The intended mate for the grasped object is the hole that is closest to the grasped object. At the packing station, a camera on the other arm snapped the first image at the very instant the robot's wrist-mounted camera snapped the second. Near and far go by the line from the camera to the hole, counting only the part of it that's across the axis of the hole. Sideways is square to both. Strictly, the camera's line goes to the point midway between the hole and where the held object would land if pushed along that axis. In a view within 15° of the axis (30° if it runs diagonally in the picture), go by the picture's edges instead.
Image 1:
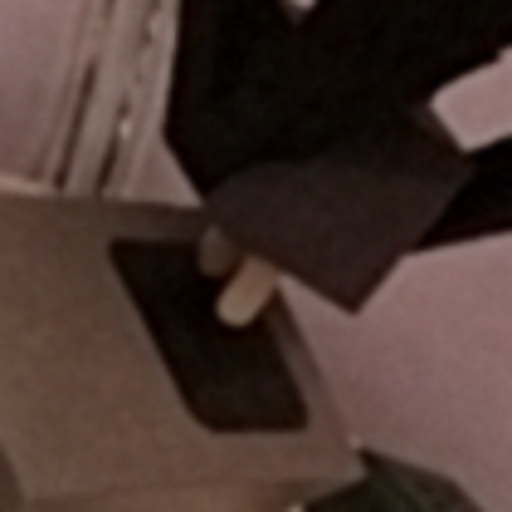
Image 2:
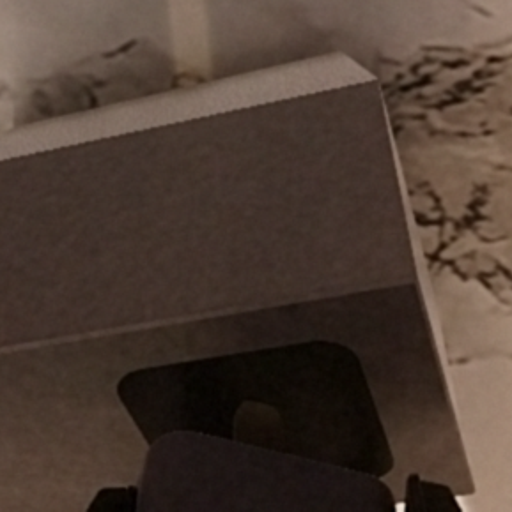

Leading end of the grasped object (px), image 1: (215, 294)
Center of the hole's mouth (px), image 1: (214, 333)
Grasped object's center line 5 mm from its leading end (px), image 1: (231, 273)
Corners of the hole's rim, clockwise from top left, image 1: (97, 236), (226, 246), (317, 431), (197, 434)
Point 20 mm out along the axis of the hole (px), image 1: (292, 280)
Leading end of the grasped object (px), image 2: (245, 446)
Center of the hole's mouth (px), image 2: (260, 428)
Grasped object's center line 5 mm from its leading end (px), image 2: (245, 476)
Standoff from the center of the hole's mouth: 5 mm
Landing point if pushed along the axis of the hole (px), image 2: (245, 410)
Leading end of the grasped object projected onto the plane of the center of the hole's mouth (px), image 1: (198, 307)

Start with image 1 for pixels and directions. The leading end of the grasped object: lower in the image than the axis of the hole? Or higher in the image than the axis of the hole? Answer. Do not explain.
Higher

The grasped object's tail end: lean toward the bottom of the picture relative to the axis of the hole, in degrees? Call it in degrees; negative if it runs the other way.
-14

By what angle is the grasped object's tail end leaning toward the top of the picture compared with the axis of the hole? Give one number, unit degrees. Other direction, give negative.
14

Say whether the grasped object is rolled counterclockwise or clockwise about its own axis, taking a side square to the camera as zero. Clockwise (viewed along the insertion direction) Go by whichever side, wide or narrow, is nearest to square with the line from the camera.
Counterclockwise

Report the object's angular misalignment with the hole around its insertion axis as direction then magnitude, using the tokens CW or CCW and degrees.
CW 32

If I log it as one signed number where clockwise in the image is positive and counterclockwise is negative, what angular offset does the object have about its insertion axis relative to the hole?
32°

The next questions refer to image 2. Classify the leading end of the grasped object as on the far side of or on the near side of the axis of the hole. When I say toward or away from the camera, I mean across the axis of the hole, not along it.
Near side

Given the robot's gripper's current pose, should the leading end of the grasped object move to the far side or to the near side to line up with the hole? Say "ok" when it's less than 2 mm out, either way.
Far side
